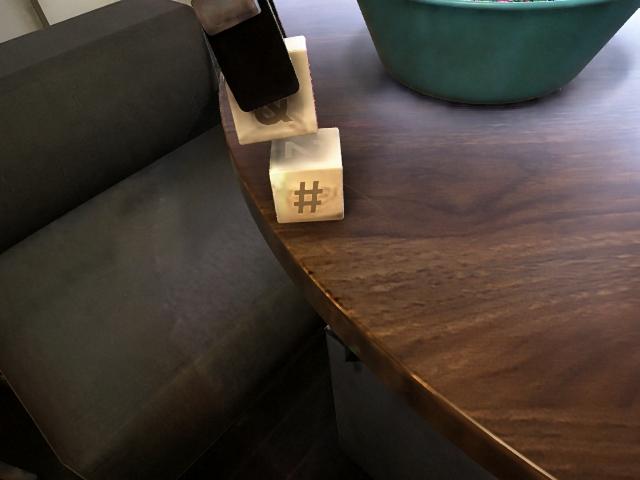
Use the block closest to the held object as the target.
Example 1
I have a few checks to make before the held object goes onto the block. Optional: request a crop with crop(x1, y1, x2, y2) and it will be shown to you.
crop(170, 50, 370, 250)
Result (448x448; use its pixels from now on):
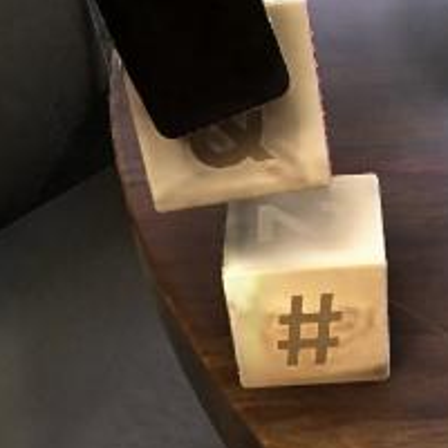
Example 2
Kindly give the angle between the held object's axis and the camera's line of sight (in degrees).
72
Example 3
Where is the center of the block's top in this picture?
(302, 219)
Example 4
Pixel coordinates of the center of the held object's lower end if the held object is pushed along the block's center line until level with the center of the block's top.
(254, 233)
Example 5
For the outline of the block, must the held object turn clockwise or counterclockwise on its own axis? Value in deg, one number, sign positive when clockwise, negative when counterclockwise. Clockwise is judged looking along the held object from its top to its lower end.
3
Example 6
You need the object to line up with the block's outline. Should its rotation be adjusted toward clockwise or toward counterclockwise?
It should be adjusted toward clockwise.
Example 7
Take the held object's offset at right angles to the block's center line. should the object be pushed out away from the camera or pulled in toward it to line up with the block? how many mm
pushed out away from the camera, 2.9 mm
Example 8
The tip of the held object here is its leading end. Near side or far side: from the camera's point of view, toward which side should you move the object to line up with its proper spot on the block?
Far side
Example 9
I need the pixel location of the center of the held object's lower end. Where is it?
(246, 172)
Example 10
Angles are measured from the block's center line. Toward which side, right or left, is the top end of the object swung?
left
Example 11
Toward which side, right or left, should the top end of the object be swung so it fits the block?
right
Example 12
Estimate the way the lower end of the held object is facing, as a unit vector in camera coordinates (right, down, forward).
[0.14, 0.83, 0.54]
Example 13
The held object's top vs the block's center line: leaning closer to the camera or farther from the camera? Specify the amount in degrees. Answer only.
13 degrees farther
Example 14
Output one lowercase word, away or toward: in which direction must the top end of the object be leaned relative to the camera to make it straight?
toward
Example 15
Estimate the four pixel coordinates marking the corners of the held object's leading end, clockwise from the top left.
(170, 157), (326, 134), (333, 188), (154, 215)
